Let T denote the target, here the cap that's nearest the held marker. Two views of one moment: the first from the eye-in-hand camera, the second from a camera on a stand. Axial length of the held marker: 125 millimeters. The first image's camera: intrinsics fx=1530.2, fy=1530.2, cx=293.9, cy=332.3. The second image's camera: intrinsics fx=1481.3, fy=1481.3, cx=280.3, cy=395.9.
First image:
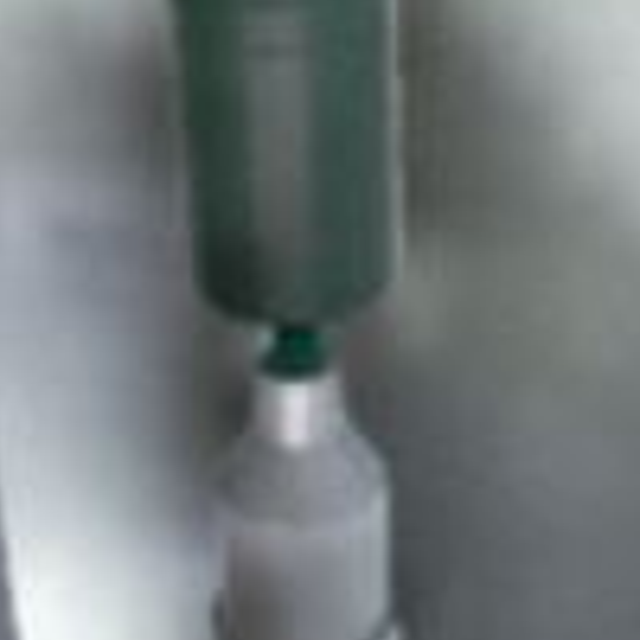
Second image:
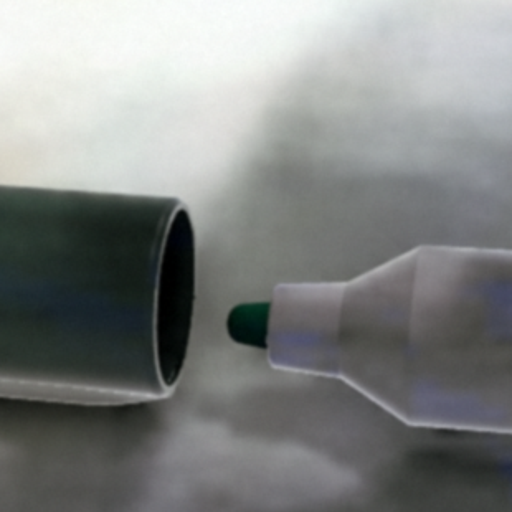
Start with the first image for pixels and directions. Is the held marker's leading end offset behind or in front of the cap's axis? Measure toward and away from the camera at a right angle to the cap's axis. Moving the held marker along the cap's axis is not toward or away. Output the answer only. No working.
Behind

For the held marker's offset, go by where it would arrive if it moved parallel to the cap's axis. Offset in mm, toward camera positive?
-1.7 mm

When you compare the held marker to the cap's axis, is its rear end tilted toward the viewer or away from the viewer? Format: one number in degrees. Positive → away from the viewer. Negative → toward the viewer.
-1

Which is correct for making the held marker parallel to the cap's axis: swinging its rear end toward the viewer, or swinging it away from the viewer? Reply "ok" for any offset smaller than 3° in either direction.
ok

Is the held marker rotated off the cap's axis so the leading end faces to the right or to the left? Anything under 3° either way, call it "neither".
neither
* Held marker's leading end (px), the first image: x=295, y=318
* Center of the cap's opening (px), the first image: x=295, y=278
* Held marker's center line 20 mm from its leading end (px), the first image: x=300, y=516
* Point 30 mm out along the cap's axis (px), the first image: x=310, y=574
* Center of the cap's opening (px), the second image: x=176, y=297
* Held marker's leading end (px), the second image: x=227, y=322
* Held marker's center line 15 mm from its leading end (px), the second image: x=403, y=334
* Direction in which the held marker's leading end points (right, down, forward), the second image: [-0.98, -0.08, 0.16]
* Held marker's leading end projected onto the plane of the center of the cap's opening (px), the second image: x=175, y=318
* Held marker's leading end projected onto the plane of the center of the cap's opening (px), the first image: x=292, y=269
